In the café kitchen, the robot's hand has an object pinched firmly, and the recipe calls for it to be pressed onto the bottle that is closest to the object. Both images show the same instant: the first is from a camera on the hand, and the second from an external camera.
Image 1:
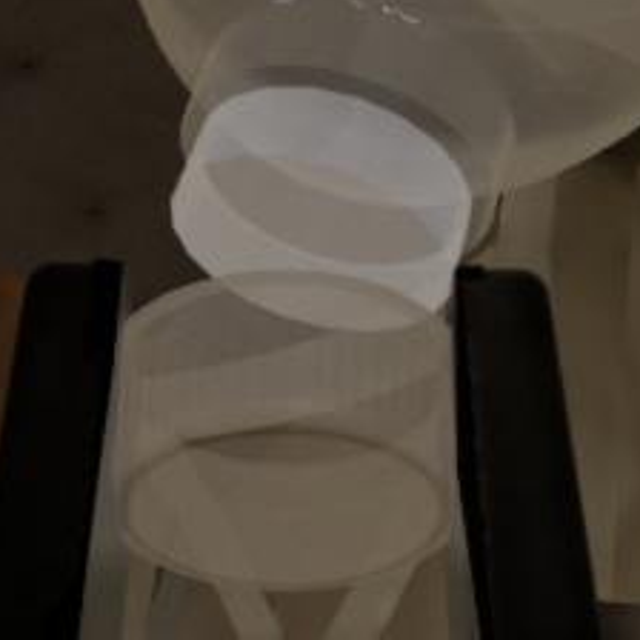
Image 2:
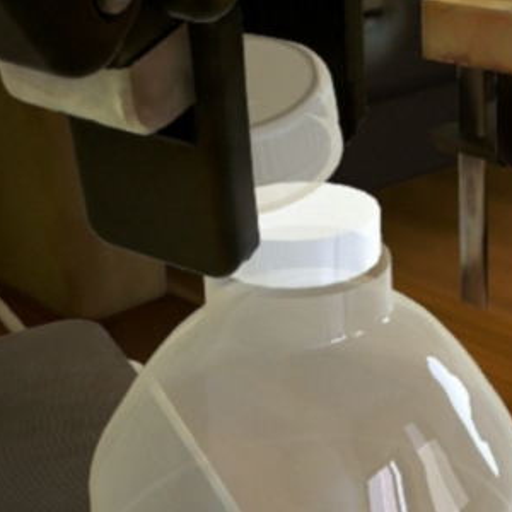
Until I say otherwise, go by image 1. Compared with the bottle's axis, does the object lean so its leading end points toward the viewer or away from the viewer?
away

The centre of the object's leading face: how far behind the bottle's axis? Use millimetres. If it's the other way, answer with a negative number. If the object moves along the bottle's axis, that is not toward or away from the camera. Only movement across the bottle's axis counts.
8

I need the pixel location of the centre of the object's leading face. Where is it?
[285, 377]

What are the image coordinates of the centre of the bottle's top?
[309, 249]

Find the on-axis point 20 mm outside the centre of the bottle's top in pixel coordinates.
[225, 491]

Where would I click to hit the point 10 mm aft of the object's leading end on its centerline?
[284, 496]

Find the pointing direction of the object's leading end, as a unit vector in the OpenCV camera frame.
[0.00, -0.74, 0.67]

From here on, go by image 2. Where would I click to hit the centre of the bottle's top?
[296, 208]

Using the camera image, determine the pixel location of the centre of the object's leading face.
[238, 155]

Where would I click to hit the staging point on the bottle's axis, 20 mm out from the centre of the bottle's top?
[290, 60]

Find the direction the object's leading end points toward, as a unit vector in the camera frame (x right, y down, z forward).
[0.05, 0.79, 0.61]

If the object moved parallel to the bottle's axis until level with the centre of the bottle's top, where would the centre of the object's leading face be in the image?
[240, 200]

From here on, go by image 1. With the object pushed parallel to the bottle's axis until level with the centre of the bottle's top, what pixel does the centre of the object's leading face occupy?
[308, 310]
